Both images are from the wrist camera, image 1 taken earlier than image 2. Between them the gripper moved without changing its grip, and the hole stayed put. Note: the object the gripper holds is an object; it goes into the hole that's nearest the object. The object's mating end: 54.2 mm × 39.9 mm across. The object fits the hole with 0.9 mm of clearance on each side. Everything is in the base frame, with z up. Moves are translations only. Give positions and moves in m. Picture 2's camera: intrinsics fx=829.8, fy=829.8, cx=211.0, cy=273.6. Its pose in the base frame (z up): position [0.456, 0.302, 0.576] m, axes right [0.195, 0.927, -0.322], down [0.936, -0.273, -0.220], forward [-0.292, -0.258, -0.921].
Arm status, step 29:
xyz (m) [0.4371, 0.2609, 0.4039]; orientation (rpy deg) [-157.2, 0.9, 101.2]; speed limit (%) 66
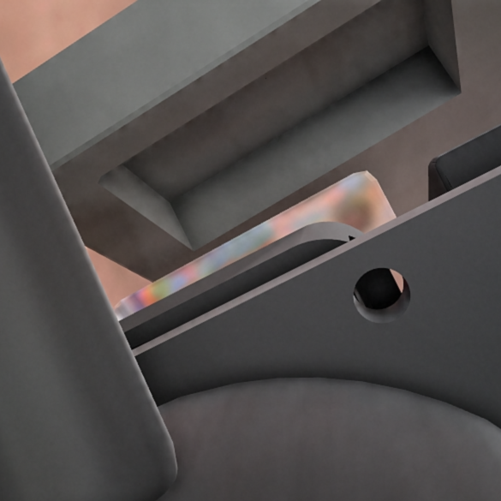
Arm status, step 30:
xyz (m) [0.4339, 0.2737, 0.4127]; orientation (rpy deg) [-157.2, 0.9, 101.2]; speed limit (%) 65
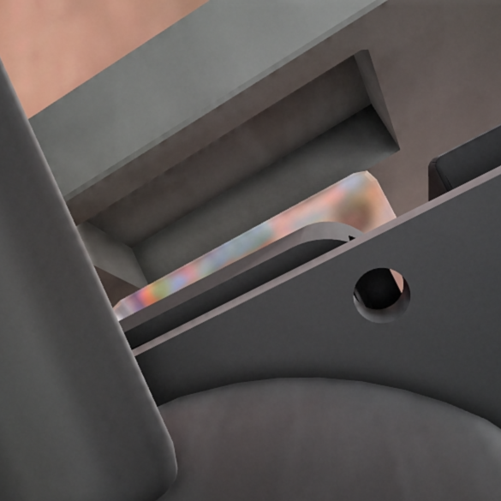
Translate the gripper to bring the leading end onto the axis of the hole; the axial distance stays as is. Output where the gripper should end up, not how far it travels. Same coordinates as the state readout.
[0.4323, 0.2798, 0.4381]

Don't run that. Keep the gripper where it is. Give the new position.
[0.4339, 0.2737, 0.4127]

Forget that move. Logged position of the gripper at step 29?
[0.4371, 0.2609, 0.4039]
